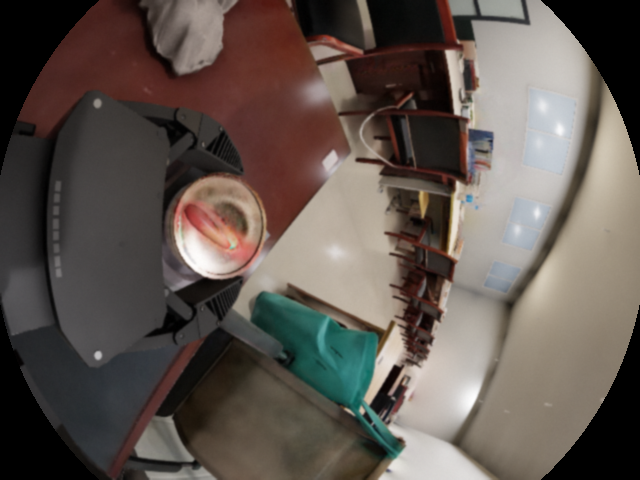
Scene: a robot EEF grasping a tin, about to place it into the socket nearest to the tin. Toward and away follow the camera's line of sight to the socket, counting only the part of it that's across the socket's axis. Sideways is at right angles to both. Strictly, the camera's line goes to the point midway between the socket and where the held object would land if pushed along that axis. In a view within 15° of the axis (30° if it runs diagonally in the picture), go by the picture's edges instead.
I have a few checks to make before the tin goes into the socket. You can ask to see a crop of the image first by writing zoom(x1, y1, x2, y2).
zoom(80, 160, 270, 350)
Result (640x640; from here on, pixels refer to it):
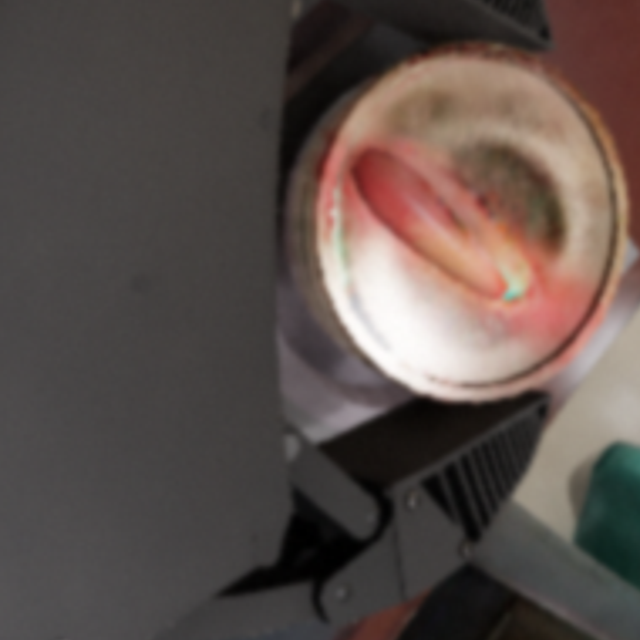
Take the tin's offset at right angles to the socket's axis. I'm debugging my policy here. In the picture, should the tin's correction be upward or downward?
Downward
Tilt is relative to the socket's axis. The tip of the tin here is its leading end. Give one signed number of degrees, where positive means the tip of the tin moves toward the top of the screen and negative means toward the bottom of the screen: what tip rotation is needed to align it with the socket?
10
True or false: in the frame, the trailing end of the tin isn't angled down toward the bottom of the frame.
True
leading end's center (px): (430, 221)
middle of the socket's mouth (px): (411, 270)
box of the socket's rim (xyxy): [269, 121, 535, 410]
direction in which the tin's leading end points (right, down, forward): [-0.79, -0.05, 0.62]
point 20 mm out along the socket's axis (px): (439, 290)
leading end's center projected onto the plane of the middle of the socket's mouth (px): (417, 215)
